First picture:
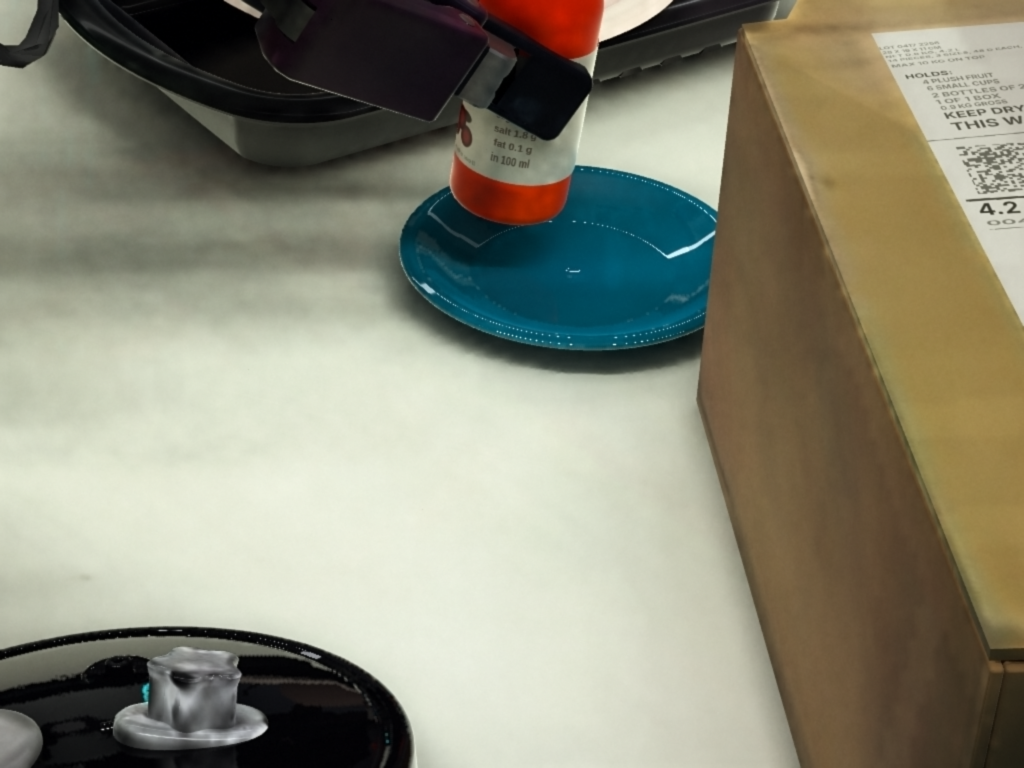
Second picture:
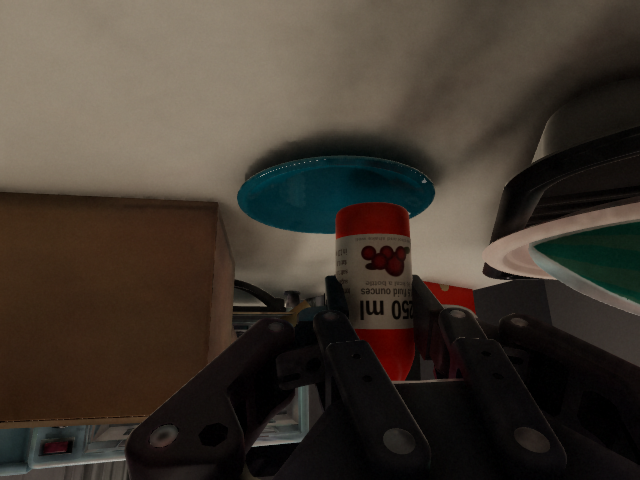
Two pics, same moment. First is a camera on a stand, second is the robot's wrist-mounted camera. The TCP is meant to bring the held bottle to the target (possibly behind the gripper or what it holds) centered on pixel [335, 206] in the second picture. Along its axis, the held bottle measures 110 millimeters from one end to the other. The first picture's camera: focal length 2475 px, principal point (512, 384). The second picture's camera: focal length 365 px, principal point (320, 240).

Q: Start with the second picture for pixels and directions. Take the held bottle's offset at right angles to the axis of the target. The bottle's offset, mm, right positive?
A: 17.6 mm
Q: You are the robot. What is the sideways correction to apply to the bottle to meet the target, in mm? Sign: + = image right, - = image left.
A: -17.6 mm
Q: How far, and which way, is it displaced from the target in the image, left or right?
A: 17.6 mm right
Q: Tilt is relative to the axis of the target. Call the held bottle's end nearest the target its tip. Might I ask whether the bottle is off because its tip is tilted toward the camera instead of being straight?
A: Yes
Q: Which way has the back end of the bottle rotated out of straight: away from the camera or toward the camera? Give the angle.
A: Away from the camera, 5.9°
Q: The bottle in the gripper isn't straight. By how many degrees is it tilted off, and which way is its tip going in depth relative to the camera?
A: 5.9°, tip toward the camera
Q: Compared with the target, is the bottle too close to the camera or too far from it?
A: Too close
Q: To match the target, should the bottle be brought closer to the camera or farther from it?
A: Farther
